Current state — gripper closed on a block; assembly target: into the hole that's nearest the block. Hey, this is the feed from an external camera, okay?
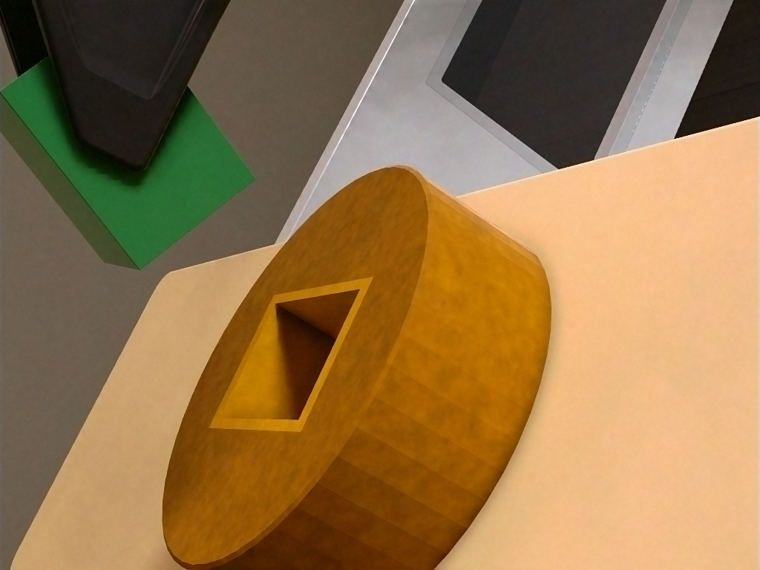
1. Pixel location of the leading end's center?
[175, 223]

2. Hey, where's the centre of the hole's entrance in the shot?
[286, 356]

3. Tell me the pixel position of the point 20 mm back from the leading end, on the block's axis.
[109, 136]

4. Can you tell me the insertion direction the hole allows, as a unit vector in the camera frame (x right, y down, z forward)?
[0.78, 0.49, 0.38]

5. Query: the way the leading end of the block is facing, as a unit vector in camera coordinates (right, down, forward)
[0.57, 0.78, 0.26]

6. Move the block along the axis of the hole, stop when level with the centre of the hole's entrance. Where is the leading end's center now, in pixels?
[320, 311]

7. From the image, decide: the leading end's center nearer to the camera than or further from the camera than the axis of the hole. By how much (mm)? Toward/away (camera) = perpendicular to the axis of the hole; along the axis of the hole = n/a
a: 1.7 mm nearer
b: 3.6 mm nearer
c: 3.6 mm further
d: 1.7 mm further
b

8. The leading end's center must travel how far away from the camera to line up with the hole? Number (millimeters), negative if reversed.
+3.6

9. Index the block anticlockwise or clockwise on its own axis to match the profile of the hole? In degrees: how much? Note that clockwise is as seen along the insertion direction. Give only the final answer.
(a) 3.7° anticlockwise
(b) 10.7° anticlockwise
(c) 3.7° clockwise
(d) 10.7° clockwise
b

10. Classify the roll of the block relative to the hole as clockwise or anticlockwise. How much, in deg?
10.7° clockwise

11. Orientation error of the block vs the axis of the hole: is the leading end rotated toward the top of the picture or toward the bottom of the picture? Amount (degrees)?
21.3° down

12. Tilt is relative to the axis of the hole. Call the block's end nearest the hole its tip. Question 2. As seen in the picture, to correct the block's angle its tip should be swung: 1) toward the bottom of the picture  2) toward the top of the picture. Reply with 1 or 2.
2

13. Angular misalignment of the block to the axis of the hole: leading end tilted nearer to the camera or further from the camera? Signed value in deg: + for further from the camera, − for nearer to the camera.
-4.6

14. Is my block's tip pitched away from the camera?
No.

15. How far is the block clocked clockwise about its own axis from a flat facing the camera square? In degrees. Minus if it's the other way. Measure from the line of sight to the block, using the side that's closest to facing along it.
-9.4

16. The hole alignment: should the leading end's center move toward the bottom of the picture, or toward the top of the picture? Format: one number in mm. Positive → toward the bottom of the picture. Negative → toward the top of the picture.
+11.2

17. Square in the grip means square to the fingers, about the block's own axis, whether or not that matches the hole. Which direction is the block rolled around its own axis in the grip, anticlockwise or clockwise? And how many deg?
1.2° clockwise
